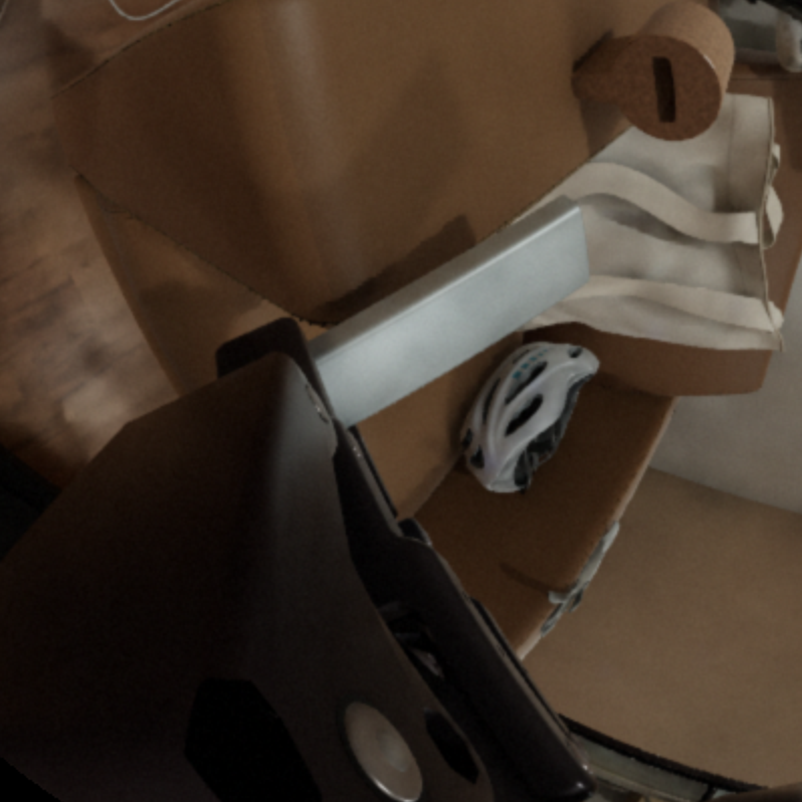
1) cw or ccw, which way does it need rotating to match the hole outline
ccw

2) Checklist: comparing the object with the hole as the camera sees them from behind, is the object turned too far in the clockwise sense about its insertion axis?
Yes

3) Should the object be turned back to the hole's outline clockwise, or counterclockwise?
counterclockwise

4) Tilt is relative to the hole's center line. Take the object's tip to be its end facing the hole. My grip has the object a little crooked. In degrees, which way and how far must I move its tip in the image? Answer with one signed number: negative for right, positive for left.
25°

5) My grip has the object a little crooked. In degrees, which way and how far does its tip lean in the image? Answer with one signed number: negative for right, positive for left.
-25°

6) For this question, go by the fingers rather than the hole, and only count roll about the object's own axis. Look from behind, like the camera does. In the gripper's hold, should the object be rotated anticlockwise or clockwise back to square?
It should be rotated anticlockwise by 6 degrees.
